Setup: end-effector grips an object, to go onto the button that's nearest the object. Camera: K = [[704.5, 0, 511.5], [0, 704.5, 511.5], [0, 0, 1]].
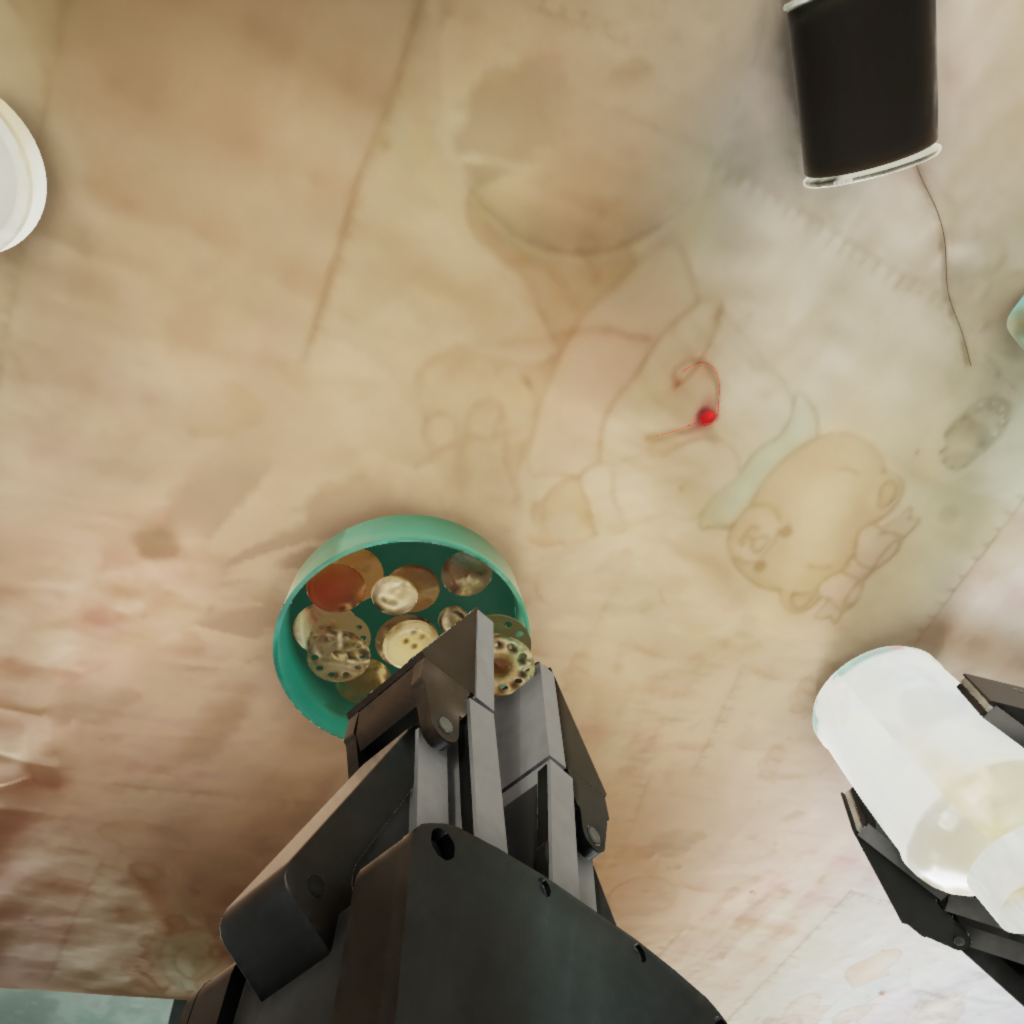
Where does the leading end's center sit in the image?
(496, 643)
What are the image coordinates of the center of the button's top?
(467, 575)
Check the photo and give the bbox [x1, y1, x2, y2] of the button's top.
[441, 552, 492, 597]
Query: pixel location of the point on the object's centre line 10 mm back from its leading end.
(497, 664)
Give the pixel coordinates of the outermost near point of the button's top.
(462, 553)
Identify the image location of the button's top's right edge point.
(492, 569)
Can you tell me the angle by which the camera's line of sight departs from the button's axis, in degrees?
31.0
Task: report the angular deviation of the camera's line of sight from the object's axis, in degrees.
36.3
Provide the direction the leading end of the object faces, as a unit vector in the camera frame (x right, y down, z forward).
[-0.03, -0.44, 0.90]
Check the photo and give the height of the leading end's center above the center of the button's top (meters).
0.0399
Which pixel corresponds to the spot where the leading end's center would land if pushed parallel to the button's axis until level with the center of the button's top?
(480, 574)
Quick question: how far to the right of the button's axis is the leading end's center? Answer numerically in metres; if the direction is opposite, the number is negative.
0.0046
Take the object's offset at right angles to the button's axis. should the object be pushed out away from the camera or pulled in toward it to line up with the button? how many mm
pulled in toward the camera, 1.0 mm
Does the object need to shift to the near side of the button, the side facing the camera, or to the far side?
near
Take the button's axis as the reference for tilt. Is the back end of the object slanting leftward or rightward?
It slants leftward.
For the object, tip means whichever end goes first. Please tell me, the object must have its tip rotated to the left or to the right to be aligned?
To the left.
